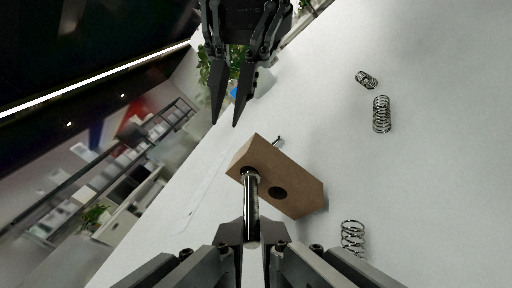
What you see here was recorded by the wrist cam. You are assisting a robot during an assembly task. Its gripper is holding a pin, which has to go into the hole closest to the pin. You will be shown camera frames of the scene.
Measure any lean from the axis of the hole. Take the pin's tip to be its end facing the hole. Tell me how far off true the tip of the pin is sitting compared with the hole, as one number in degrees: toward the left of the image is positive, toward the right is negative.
16°
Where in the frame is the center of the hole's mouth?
x=249, y=173
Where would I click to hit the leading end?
x=250, y=177
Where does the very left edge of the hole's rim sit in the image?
x=239, y=169
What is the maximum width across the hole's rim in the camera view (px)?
20
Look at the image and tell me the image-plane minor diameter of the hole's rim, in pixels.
14
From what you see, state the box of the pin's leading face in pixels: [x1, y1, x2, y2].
[240, 170, 260, 183]
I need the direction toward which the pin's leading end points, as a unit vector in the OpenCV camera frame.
[-0.03, -0.61, 0.79]
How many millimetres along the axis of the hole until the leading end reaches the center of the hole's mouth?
4.3 mm
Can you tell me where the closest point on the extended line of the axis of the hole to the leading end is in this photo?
x=248, y=176
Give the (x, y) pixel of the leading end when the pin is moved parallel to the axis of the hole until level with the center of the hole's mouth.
x=251, y=173
